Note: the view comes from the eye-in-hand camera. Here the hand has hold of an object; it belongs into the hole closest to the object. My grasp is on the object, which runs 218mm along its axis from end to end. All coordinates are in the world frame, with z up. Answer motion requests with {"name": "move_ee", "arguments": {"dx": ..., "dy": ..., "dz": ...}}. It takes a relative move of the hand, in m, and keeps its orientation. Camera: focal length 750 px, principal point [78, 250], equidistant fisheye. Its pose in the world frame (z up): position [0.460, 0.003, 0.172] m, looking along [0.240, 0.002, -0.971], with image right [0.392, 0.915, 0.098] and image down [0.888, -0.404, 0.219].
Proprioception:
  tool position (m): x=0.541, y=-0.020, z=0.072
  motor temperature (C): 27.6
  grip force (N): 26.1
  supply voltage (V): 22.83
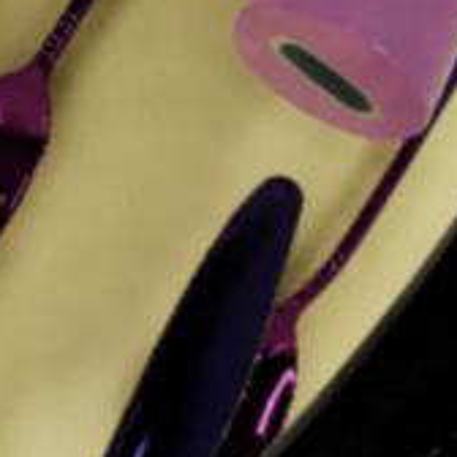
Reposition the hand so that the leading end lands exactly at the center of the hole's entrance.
{"name": "move_ee", "arguments": {"dx": -0.013, "dy": 0.012, "dz": 0.002}}
